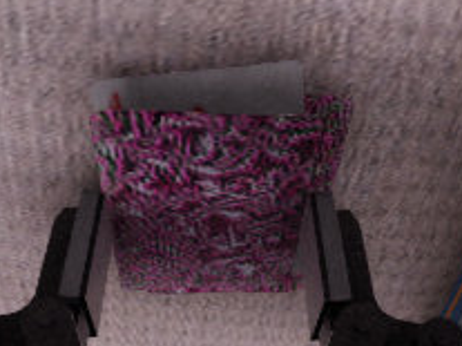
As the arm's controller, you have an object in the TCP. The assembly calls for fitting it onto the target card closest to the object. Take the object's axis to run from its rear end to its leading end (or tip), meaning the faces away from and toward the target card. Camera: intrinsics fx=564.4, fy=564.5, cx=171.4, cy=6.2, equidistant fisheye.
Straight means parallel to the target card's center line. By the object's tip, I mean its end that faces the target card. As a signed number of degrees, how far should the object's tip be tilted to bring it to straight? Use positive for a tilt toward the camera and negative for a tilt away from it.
-10°
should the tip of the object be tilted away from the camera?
yes
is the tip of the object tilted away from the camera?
no
